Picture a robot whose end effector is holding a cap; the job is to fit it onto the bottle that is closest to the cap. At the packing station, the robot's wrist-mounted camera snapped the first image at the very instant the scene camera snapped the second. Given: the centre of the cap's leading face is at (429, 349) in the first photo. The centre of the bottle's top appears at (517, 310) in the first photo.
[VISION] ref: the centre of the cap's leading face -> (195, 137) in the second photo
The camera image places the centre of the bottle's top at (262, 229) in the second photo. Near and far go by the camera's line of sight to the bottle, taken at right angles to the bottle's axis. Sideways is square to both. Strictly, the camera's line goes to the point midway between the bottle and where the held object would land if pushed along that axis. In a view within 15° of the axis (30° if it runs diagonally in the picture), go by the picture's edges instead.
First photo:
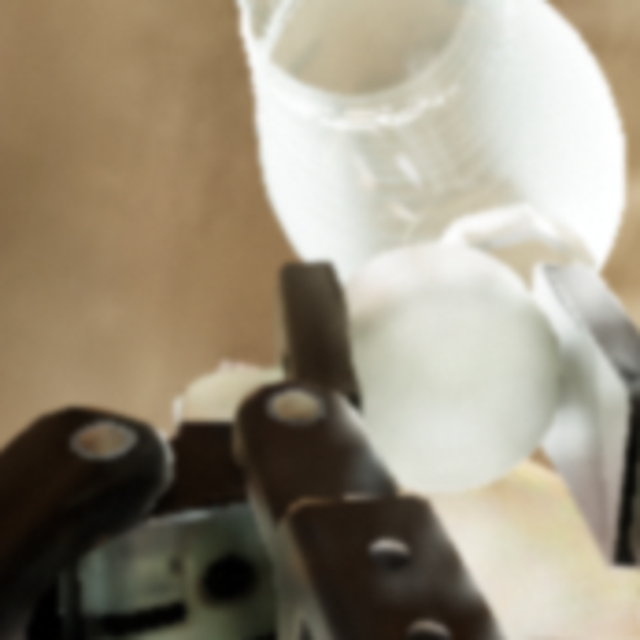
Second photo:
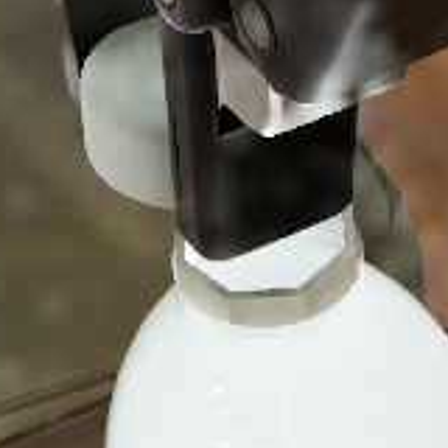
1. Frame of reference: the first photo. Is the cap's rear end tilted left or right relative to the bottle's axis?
right
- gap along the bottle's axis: 8 mm
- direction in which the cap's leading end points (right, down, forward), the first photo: [-0.02, -0.26, 0.97]
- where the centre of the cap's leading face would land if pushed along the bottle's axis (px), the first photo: (420, 320)
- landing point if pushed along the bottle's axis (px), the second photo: (202, 177)
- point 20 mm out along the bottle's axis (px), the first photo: (555, 390)
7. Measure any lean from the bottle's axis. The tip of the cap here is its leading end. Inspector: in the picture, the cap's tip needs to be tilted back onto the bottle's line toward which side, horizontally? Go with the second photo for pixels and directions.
Right
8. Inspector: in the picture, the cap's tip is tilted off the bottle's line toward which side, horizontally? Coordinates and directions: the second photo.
Left
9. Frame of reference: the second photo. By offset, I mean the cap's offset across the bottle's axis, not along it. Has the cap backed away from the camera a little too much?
Yes
